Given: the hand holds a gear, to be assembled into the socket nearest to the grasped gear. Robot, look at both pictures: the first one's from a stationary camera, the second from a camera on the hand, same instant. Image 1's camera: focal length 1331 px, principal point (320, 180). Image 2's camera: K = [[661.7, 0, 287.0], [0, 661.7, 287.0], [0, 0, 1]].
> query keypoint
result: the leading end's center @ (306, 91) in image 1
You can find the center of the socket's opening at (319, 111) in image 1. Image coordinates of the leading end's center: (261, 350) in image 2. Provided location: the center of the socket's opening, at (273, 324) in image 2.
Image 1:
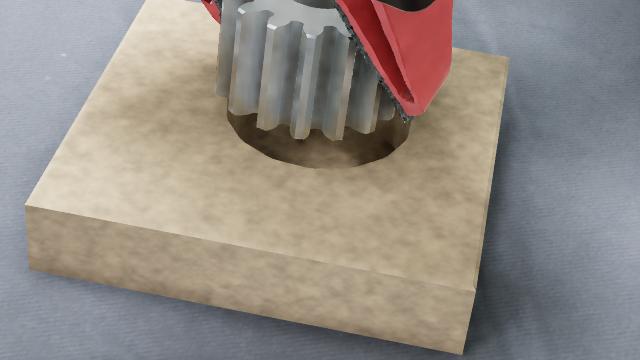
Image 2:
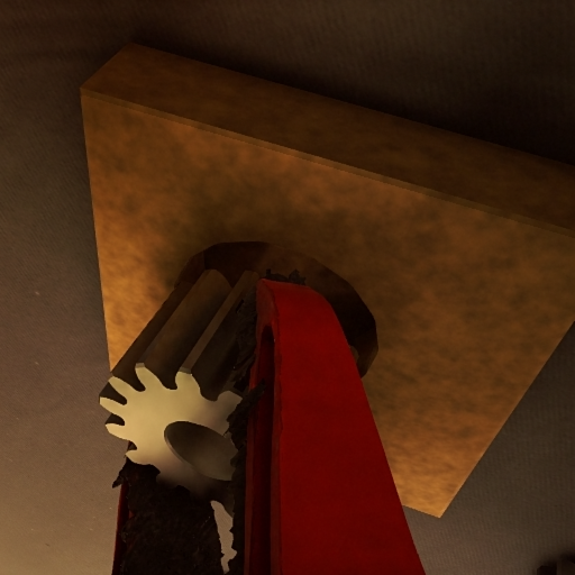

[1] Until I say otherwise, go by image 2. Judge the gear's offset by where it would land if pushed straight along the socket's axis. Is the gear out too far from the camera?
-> Yes
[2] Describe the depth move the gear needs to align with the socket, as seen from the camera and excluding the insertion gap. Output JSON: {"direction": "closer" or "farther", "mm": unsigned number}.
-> {"direction": "closer", "mm": 3.5}
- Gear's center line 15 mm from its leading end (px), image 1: (314, 33)
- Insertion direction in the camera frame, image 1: [-0.09, 0.78, 0.62]
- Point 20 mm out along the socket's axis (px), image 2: (238, 403)
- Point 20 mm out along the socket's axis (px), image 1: (326, 37)
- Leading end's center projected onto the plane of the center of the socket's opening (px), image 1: (304, 107)
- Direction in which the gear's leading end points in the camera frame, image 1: [-0.12, 0.82, 0.55]
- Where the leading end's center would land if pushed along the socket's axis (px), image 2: (268, 334)
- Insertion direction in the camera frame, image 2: [0.29, -0.67, 0.68]
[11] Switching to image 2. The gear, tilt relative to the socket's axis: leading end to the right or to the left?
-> Right
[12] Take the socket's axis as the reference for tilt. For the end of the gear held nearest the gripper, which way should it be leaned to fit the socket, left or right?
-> right
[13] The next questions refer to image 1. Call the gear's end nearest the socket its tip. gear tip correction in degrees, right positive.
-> 2
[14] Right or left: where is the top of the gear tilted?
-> right
